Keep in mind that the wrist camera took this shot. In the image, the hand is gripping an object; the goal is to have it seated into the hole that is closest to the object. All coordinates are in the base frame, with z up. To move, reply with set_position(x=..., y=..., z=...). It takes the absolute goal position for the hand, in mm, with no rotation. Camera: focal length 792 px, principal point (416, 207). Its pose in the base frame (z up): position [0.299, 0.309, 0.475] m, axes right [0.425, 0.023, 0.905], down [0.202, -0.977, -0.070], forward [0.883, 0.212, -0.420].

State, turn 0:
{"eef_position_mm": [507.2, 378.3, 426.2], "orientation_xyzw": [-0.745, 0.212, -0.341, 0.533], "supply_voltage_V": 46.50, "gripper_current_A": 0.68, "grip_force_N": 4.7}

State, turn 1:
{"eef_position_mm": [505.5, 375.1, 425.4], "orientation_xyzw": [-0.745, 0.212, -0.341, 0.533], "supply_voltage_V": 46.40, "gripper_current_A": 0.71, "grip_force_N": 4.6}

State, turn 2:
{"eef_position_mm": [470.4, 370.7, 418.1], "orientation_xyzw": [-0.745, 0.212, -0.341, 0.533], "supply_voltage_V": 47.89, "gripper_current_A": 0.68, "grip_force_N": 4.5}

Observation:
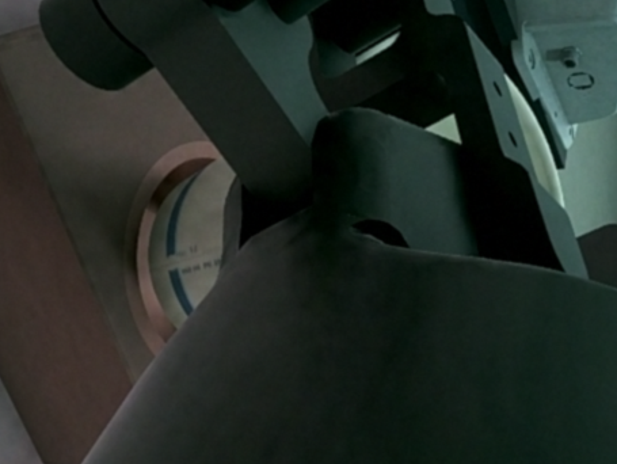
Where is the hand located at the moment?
[470.4, 370.7, 418.1]

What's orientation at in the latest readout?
[-0.745, 0.212, -0.341, 0.533]
